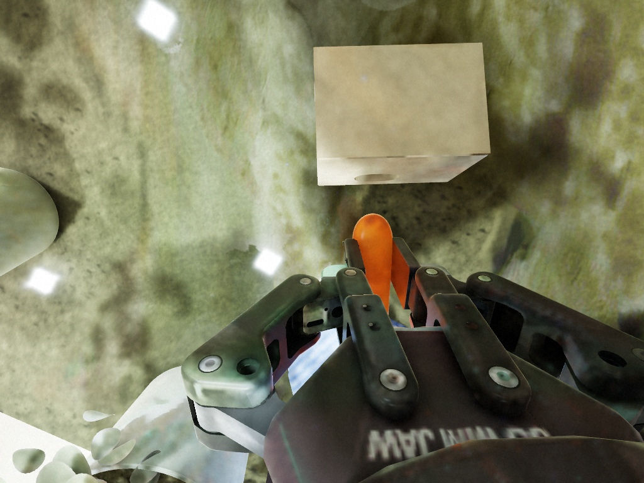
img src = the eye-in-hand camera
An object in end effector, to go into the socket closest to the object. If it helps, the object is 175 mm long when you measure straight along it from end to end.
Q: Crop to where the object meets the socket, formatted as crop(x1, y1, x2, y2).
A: crop(320, 150, 480, 310)
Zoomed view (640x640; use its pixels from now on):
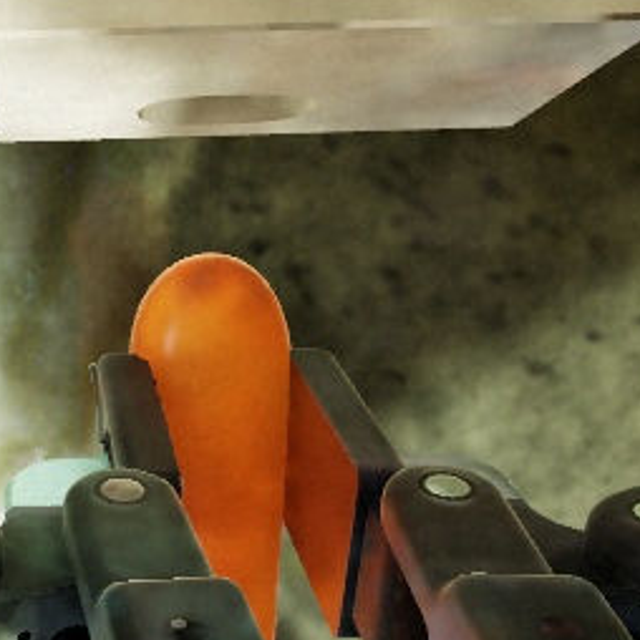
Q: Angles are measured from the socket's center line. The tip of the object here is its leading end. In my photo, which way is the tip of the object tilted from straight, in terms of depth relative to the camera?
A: Toward the camera
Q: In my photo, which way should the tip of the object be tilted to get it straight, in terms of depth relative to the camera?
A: Away from the camera
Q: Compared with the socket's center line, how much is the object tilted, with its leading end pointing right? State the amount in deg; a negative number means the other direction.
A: +0.4
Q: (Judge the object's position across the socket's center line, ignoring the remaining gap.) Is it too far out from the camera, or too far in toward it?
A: Too far out from the camera, 12.4 mm.
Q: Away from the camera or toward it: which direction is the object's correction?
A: Toward the camera.
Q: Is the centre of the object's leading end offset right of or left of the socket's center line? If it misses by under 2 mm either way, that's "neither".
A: left
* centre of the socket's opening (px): [226, 110]
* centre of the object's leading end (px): [208, 253]
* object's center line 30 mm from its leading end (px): [216, 476]
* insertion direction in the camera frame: [-0.03, -1.00, 0.08]
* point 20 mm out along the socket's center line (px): [233, 268]
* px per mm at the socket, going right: 8.1
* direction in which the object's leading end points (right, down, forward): [-0.04, -1.00, -0.01]
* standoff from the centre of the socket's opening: 15.9 mm
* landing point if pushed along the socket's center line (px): [202, 136]
